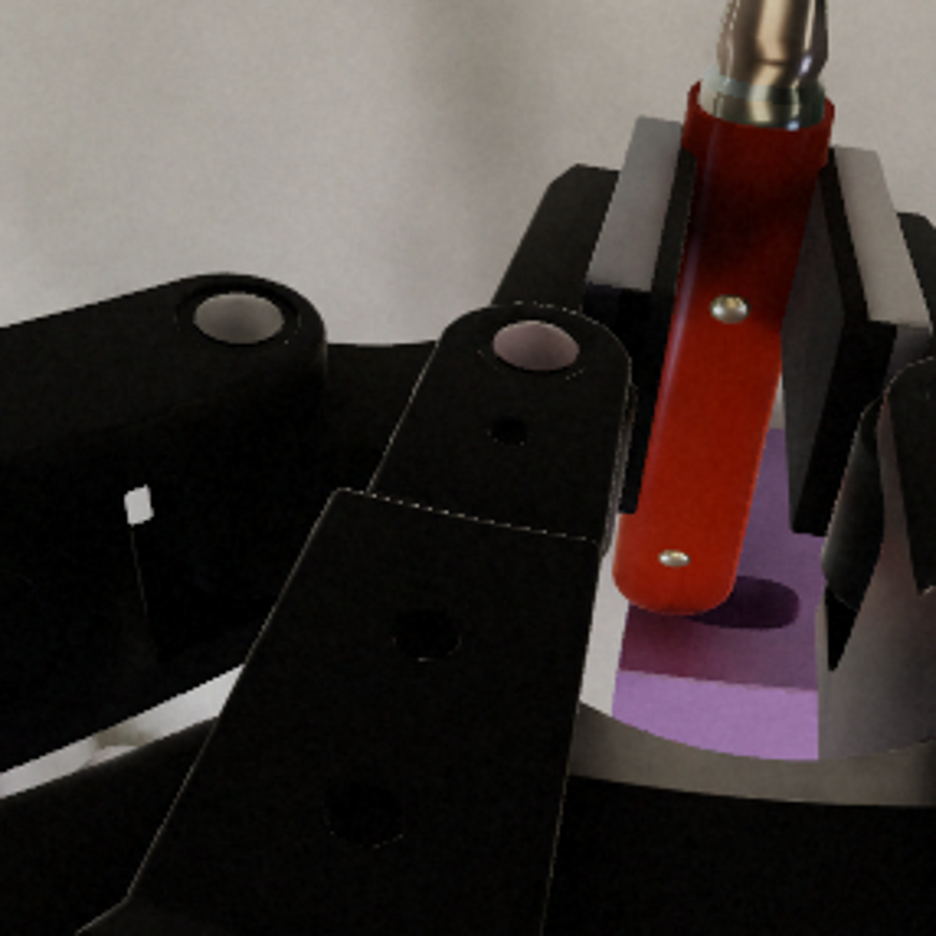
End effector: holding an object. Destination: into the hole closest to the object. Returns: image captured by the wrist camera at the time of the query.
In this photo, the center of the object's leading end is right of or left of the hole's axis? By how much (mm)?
Left, 9.7 mm
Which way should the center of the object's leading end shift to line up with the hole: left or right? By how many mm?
Right, 9.7 mm
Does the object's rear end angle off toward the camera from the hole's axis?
Yes
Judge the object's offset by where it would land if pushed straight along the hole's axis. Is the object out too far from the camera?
No
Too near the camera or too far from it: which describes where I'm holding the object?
Too near the camera.
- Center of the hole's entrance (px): (735, 601)
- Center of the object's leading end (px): (668, 602)
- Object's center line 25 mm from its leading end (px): (683, 510)
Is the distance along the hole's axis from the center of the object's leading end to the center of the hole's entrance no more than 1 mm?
Yes
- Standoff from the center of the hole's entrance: 0.5 mm
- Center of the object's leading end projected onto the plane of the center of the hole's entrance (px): (667, 604)
